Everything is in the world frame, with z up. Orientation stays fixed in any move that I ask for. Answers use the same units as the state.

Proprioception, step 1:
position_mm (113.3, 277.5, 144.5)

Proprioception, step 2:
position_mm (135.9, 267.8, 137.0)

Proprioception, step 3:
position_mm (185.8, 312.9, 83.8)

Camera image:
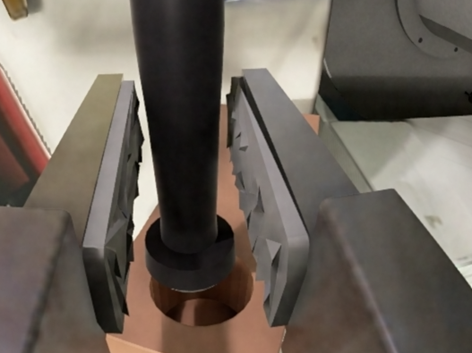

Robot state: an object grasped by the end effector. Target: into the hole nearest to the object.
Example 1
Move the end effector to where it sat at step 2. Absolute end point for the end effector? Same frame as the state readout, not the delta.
(135.9, 267.8, 137.0)
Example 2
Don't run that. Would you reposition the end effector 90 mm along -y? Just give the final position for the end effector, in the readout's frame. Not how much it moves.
(185.8, 222.9, 83.8)
